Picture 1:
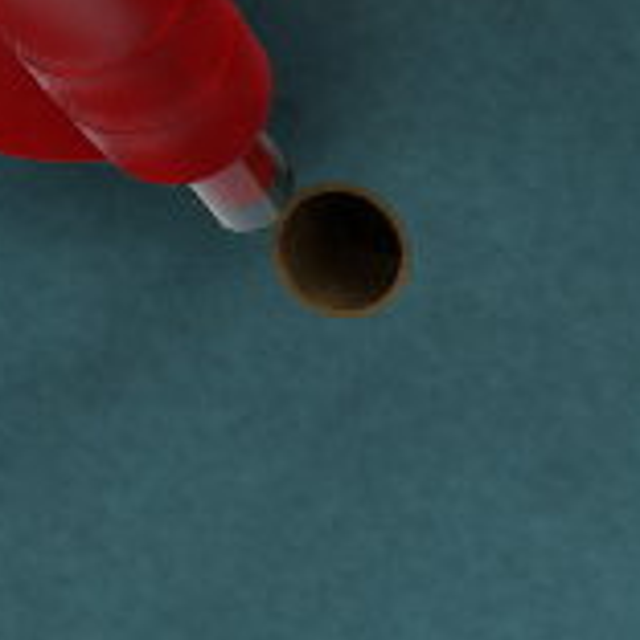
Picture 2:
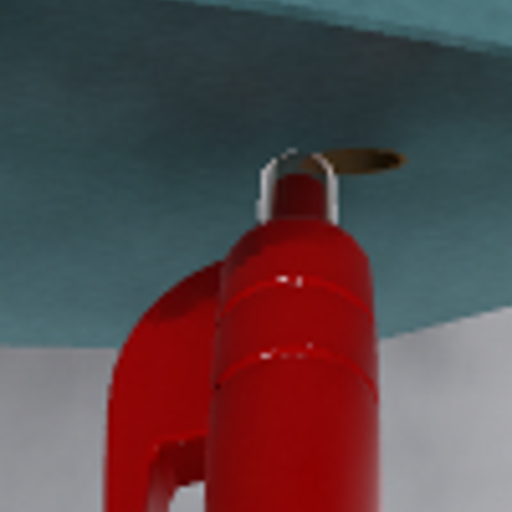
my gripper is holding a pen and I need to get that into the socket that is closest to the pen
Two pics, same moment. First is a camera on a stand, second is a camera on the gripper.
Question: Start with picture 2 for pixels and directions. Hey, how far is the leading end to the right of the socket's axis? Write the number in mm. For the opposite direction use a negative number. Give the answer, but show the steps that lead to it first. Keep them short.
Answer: Leading end at [298, 172], socket at [353, 162]
Gap along the axis ≈ 1.6 mm
Pushed straight in, it lands at [297, 152]
Its miss has a component of 55.2 px left
Scale that way ≈ 13.81 px/mm
Offset = 55.2 / 13.81 = 4.0 mm
Answer: -4.0
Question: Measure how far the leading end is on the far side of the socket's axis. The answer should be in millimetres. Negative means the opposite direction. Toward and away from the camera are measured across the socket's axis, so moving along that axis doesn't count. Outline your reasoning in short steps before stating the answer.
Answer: Picture 2: leading end at [298, 172], socket at [353, 162]
Picture 1: leading end at [256, 196], socket at [340, 250]
Let g be the gap along the axis, d the offset away from picture 2's camera, and s the offset to the right in picture 2
s ≈ -4.0 mm
In picture 2 it looks 0.5 mm out along the axis: 0.97 g + 0.26 d = 0.5
In picture 1 it looks -5.5 mm across the axis (right is positive): 0.7 d + 0.72 s = -5.5
Solving: g = 1.5 mm, d = -3.7 mm
Answer: -3.7
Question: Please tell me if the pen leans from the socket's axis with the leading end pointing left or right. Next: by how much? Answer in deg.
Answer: right, 1°
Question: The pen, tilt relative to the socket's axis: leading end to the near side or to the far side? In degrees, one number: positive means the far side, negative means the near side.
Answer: +41
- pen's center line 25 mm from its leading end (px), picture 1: [109, 2]
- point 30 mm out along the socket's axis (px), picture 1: [183, 433]
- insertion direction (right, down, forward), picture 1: [0.24, -0.26, 0.93]
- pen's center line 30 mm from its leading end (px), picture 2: [295, 437]
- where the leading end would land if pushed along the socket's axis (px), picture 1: [264, 188]
